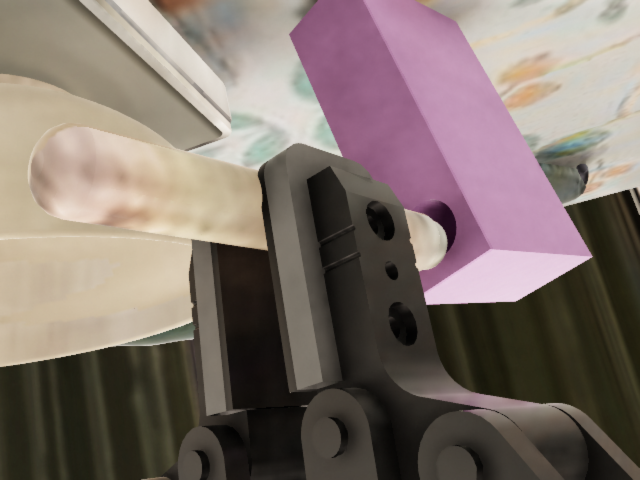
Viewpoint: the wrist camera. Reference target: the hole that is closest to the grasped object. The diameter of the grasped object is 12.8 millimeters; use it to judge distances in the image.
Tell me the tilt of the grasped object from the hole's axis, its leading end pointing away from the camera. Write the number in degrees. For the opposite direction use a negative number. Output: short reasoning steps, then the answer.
Leading end at (428, 245)
50 mm back along its center line: (256, 209)
If it were straight, that would be at (251, 232)
The difference has a component of 1.5 px closer to the camera
At about 3.87 px/mm, that's 1.5 / 3.87 = 0.4 mm
Its rear end leans asin(0.4 / 50) = 0° that way
Final answer: 0

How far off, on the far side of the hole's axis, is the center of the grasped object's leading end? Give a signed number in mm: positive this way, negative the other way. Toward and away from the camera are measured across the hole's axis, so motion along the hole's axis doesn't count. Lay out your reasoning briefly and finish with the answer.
Leading end at (428, 245), hole at (430, 229)
Gap along the axis ≈ 2.2 mm
Pushed straight in, it lands at (434, 245)
Its miss has a component of 5.3 px closer to the camera
Scale that way ≈ 3.74 px/mm
Offset = 5.3 / 3.74 = 1.4 mm
Final answer: -1.4

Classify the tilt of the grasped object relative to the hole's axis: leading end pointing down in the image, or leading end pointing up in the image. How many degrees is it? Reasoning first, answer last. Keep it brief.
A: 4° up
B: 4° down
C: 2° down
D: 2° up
Leading end at (428, 245)
50 mm back along its center line: (256, 209)
If it were straight, that would be at (251, 232)
The difference has a component of 23.4 px up in the image
At about 6.05 px/mm, that's 23.4 / 6.05 = 3.9 mm
Its rear end leans asin(3.9 / 50) = 4° that way, so its leading end points down in the image
Final answer: B

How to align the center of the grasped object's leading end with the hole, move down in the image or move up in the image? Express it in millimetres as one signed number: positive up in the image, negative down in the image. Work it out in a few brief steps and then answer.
Leading end at (428, 245), hole at (430, 229)
Gap along the axis ≈ 2.2 mm
Pushed straight in, it lands at (434, 245)
Its miss has a component of 15.8 px down in the image
Scale that way ≈ 4.5 px/mm
Offset = 15.8 / 4.5 = 3.5 mm
Final answer: 3.5

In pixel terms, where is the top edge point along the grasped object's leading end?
(432, 220)

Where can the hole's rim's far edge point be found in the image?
(406, 227)

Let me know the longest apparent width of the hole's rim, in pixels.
61 px

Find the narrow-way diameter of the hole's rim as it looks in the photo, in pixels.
50 px

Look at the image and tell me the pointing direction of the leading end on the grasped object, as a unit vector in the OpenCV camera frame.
[0.69, 0.12, 0.72]

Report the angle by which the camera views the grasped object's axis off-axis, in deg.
35°

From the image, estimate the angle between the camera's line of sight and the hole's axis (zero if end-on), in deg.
35°
